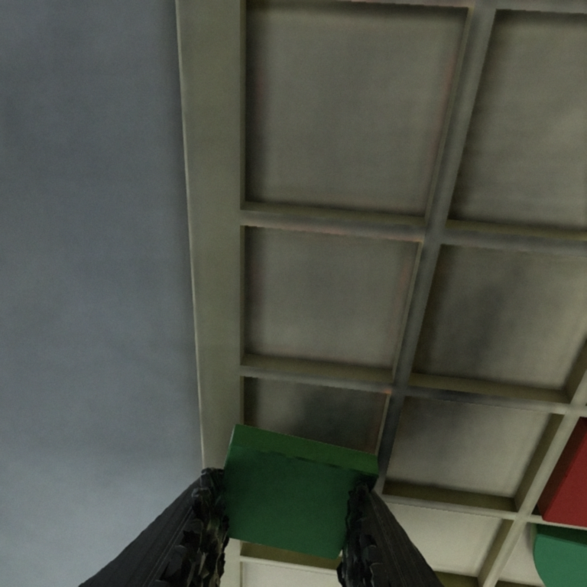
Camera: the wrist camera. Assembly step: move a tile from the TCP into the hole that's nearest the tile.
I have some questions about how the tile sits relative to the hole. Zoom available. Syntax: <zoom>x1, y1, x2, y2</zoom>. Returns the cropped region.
<zoom>110, 237, 460, 587</zoom>
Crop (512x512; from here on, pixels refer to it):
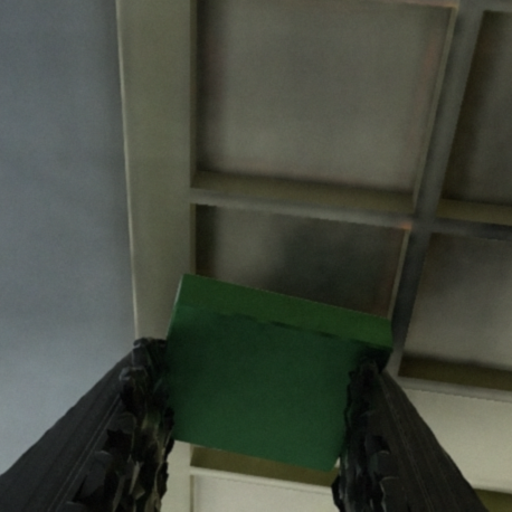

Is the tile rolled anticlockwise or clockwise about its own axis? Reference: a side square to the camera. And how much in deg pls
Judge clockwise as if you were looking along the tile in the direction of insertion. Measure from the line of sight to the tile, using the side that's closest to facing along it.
clockwise, 10 degrees

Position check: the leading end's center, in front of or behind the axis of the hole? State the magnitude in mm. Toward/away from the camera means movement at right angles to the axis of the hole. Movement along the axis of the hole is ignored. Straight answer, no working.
behind, 5.6 mm

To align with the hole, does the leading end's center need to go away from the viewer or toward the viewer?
toward

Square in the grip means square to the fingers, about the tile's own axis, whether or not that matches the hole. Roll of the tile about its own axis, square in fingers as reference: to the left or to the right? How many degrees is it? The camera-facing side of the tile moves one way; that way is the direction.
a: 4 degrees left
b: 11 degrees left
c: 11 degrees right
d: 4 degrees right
c

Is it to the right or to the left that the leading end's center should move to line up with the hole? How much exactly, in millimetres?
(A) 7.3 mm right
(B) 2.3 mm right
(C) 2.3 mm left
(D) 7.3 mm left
B

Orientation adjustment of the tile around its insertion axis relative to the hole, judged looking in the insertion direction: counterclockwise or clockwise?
counterclockwise
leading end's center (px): (263, 362)
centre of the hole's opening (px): (290, 293)
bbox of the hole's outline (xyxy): [188, 200, 411, 375]
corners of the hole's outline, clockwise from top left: (188, 200), (411, 228), (381, 375), (189, 347)
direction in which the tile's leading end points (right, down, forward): [0.07, -0.51, 0.86]
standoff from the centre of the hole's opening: 7.0 mm
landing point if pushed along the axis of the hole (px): (270, 319)
